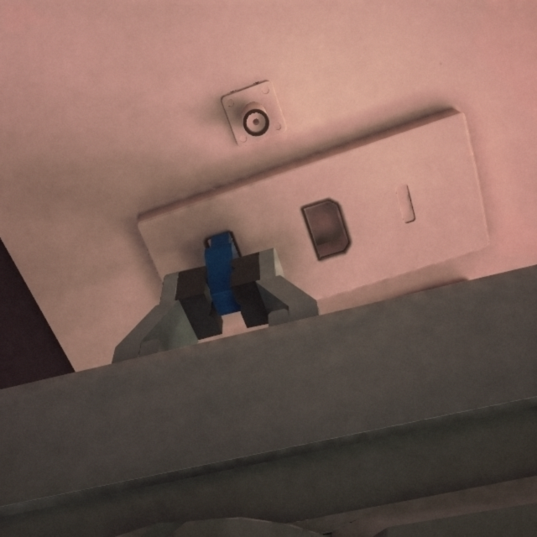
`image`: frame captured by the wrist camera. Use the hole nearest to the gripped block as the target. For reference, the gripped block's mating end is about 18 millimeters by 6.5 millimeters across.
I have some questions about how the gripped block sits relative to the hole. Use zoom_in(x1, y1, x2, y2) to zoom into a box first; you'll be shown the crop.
zoom_in(170, 190, 310, 330)
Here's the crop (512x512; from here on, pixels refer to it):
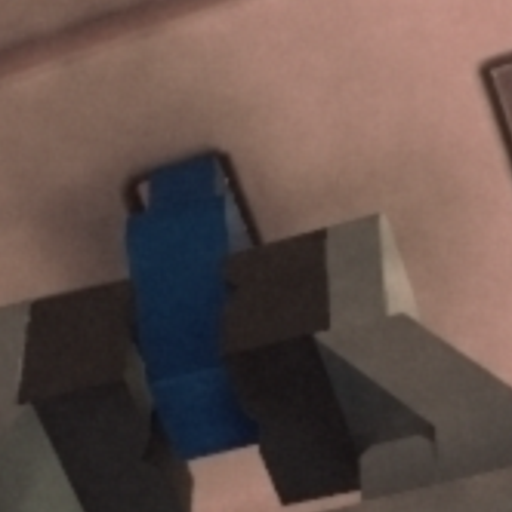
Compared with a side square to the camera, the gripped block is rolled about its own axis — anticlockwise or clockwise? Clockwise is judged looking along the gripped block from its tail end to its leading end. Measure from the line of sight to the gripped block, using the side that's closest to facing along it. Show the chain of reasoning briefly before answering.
Across its leading end, its midline runs from (182, 243) to (245, 226)
Square to the camera, that would run from (180, 234) to (247, 235)
So it's rolled about 20° anticlockwise
Answer: Anticlockwise
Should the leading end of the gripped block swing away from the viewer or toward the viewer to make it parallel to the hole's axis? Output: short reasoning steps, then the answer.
Leading end at (213, 234)
20 mm back along its center line: (211, 368)
If it were straight, that would be at (211, 324)
The difference has a component of 46.7 px away from the viewer
At about 10.22 px/mm, that's 46.7 / 10.22 = 4.6 mm
Its tail end leans asin(4.6 / 20) = 13° that way, so its leading end points toward the viewer
Answer: Away
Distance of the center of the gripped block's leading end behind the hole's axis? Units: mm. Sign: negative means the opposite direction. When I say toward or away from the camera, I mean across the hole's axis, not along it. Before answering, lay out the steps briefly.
Leading end at (213, 234), hole at (212, 263)
Gap along the axis ≈ 2.7 mm
Pushed straight in, it lands at (214, 224)
Its miss has a component of 38.9 px toward the viewer
Scale that way ≈ 9.45 px/mm
Offset = 38.9 / 9.45 = 4.1 mm
Answer: -4.1
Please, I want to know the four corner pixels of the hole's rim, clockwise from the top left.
(134, 186), (218, 158), (288, 336), (207, 363)
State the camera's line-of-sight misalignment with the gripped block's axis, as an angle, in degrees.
36
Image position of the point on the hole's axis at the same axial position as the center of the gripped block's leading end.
(212, 274)
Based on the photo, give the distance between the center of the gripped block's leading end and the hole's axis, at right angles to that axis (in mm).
4.1
